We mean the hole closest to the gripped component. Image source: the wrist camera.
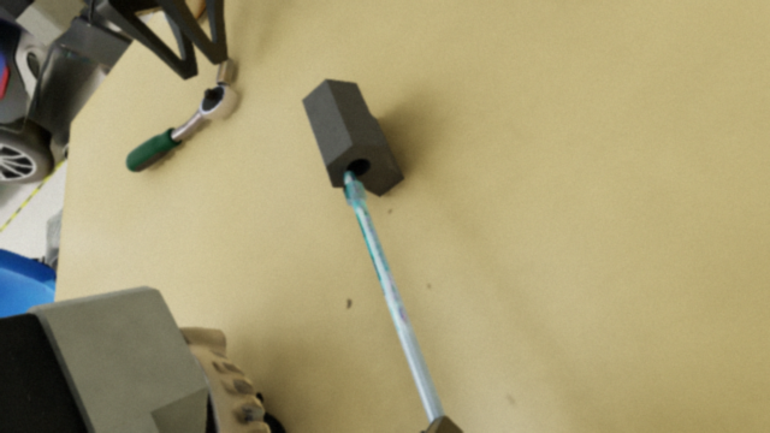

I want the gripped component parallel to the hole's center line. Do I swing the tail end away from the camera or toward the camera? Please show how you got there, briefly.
Leading end at [347, 174]
50 mm back along its center line: [376, 251]
If it were straight, that would be at [379, 256]
The difference has a component of 5.1 px toward the camera
At about 1.07 px/mm, that's 5.1 / 1.07 = 4.8 mm
Its tail end leans asin(4.8 / 50) = 6° that way, so its leading end points away from the camera
Final answer: Away
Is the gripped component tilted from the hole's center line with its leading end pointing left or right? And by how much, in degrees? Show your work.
Leading end at [347, 174]
50 mm back along its center line: [376, 251]
If it were straight, that would be at [379, 256]
The difference has a component of 1.3 px left
At about 2.26 px/mm, that's 1.3 / 2.26 = 0.6 mm
Its tail end leans asin(0.6 / 50) = 1° that way, so its leading end points right
Final answer: Right, 1°
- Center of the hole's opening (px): [358, 167]
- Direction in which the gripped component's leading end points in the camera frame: [-0.30, -0.73, 0.61]
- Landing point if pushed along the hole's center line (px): [346, 171]
